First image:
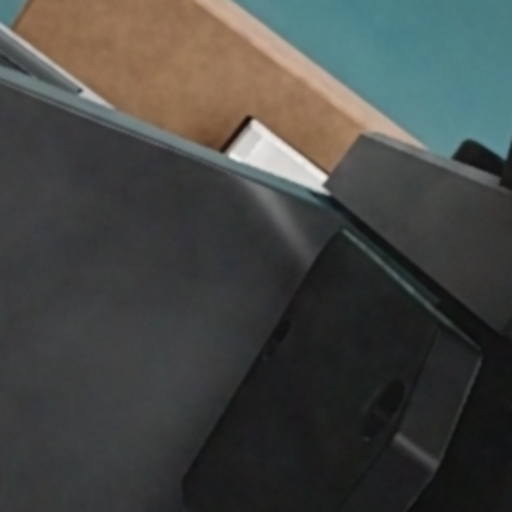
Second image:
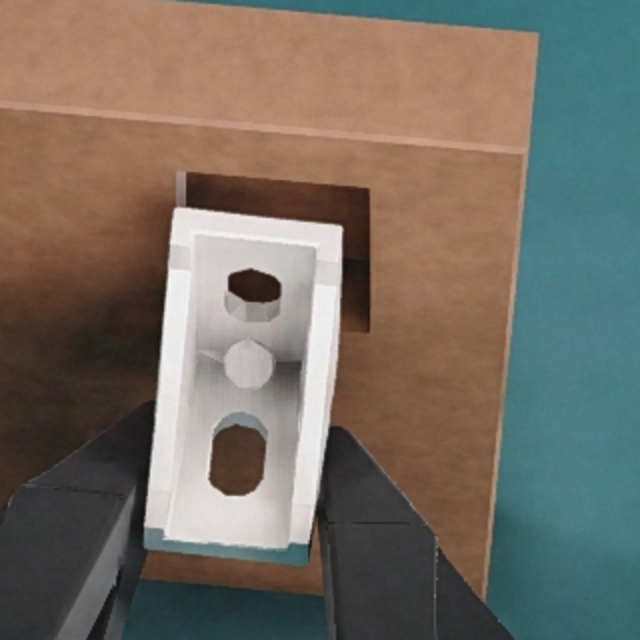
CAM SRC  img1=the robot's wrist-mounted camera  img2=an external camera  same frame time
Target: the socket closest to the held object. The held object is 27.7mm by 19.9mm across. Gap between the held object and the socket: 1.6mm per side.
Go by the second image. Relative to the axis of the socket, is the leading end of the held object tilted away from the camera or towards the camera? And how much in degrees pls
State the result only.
Away, 1.2°
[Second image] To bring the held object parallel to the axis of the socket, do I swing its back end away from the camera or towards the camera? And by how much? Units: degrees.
Away, 1.2°
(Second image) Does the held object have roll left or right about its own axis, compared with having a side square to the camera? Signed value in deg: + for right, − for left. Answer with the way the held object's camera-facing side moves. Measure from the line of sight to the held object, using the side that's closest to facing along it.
-2.7
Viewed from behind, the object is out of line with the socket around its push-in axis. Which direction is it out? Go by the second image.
Clockwise
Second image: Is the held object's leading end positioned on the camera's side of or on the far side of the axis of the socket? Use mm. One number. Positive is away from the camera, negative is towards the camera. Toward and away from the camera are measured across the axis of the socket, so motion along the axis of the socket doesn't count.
-2.5
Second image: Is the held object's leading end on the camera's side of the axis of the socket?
Yes
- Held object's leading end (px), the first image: (246,221)
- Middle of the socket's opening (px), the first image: (246,226)
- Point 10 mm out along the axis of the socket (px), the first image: (242,247)
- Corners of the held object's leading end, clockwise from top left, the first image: (250,116), (350,193), (243,319), (145,249)
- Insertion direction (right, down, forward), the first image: [0.04, -0.42, 0.91]
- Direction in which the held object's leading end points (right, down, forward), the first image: [0.03, -0.40, 0.92]
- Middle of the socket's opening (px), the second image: (272,254)
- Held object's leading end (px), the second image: (255,284)
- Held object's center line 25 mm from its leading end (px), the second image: (230,474)
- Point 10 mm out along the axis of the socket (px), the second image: (263,328)
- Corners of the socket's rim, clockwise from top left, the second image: (170,170), (375,188), (369,333), (176,315)
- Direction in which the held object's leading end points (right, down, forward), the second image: [0.10, -0.83, 0.56]
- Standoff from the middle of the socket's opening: 6.0 mm
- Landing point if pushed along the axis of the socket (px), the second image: (260,240)
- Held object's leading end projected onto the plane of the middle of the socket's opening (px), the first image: (248,209)
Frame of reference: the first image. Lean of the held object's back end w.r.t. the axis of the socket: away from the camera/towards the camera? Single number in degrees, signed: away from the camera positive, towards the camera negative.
-1.1
